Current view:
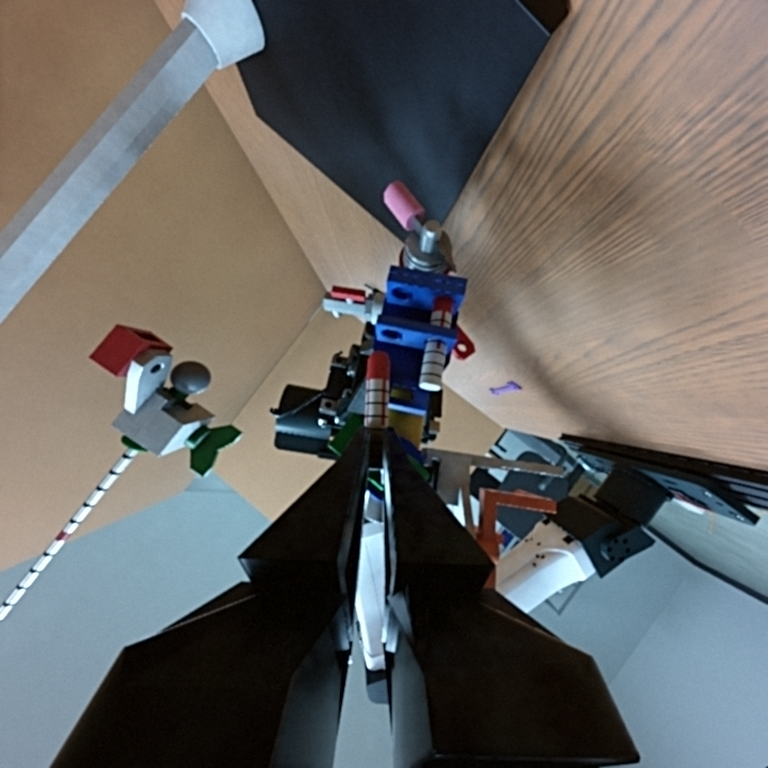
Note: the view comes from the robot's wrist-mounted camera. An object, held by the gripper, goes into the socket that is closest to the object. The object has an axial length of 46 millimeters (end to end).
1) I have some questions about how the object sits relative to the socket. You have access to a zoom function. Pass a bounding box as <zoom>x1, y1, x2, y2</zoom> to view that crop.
<zoom>300, 220, 490, 410</zoom>
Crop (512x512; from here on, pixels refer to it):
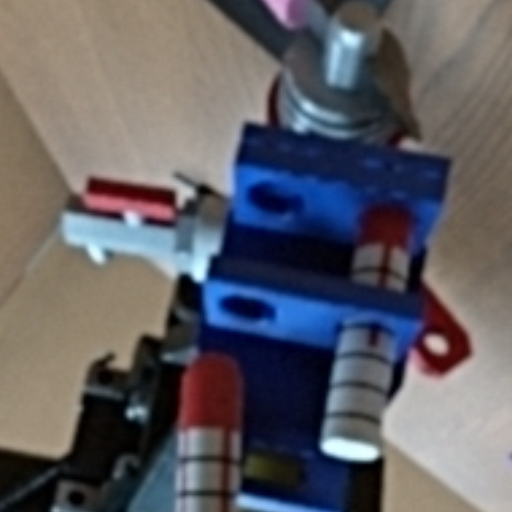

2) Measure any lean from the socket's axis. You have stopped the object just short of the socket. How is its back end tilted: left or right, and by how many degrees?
Right, 10°

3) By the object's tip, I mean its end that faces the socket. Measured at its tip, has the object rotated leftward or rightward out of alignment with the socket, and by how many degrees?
Leftward, 10°

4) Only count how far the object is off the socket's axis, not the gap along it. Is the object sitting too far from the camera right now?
No

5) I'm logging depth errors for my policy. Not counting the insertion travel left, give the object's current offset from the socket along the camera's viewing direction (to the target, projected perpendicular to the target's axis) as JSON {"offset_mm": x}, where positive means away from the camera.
{"offset_mm": -6}

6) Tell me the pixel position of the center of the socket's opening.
(248, 309)

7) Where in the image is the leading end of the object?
(213, 360)

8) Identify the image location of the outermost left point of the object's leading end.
(188, 358)

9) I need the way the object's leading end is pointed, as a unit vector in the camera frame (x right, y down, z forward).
[0.03, -0.98, 0.21]

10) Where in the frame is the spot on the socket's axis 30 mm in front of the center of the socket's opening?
(210, 482)

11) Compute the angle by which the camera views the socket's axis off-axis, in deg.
66

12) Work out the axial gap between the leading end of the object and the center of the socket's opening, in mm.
12

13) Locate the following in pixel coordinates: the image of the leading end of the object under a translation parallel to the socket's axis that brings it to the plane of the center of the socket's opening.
(229, 290)

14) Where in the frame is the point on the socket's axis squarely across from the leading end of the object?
(234, 376)
